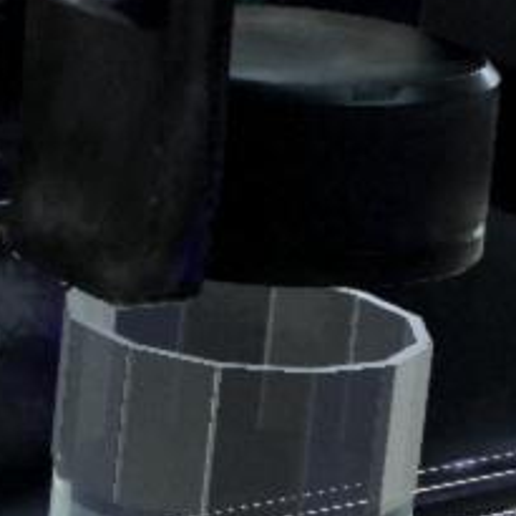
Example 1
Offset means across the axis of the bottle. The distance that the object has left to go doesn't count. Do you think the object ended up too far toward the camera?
No

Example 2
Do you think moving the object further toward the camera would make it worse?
No

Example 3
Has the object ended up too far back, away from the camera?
Yes

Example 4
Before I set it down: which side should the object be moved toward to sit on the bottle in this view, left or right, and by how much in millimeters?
Left, 0.9 millimeters

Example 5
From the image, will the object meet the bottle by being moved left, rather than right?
Yes
